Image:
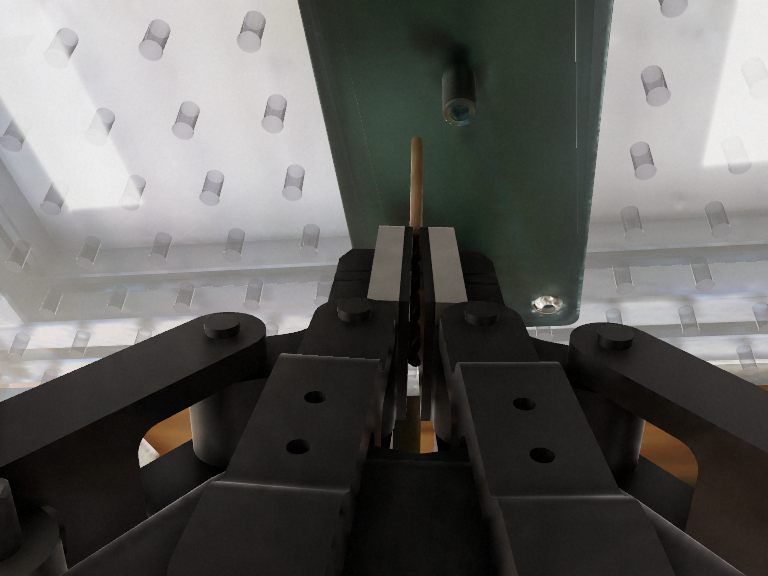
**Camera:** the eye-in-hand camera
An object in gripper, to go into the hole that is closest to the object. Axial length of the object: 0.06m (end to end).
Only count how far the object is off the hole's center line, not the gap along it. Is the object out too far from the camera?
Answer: No

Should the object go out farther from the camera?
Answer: Yes

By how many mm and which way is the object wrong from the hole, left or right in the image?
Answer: 10 mm left

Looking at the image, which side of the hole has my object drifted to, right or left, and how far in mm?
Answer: Left, 10 mm

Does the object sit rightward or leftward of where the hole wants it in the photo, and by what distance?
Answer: Leftward, 10 mm
